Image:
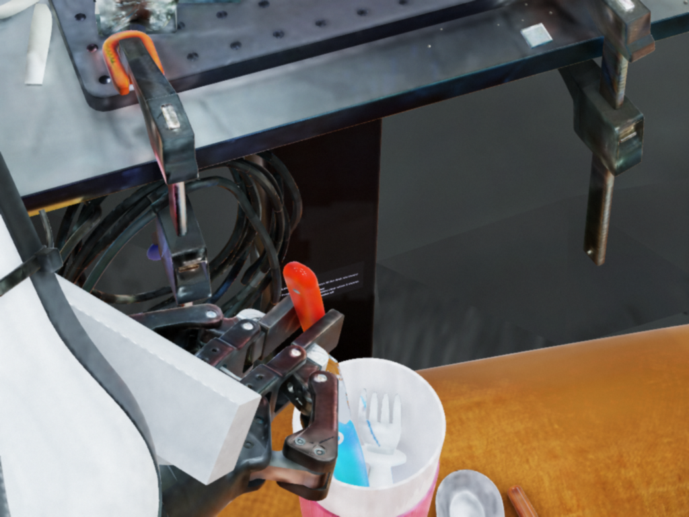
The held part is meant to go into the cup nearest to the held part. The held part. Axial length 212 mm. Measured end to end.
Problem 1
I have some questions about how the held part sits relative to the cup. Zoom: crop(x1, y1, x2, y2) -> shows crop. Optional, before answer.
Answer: crop(140, 137, 520, 517)
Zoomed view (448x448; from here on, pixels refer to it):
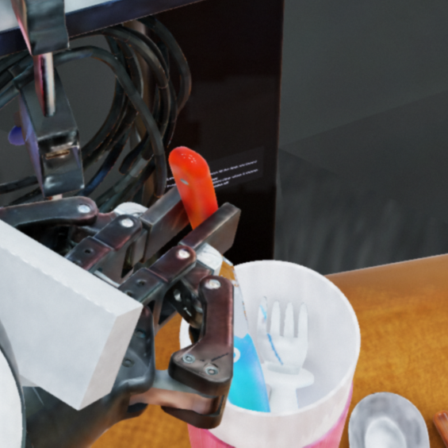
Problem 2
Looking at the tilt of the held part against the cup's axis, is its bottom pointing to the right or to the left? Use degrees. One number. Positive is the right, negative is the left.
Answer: 6
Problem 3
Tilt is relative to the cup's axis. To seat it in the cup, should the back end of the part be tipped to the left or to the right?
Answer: right
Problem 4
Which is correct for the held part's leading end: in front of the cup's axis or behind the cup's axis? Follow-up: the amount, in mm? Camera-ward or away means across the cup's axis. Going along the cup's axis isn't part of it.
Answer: In front, 5 mm
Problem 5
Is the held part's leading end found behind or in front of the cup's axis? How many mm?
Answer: In front, 5 mm
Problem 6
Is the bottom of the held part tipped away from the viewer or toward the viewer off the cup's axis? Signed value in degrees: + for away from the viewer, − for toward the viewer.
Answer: 11
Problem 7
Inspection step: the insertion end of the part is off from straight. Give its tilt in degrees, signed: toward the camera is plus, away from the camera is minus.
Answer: -11°
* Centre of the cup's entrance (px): (270, 336)
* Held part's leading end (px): (238, 336)
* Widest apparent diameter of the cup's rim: 172 px
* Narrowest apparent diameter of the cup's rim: 147 px
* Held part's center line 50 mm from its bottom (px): (227, 299)
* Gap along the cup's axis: 8 mm
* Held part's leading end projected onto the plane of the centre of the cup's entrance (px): (238, 344)
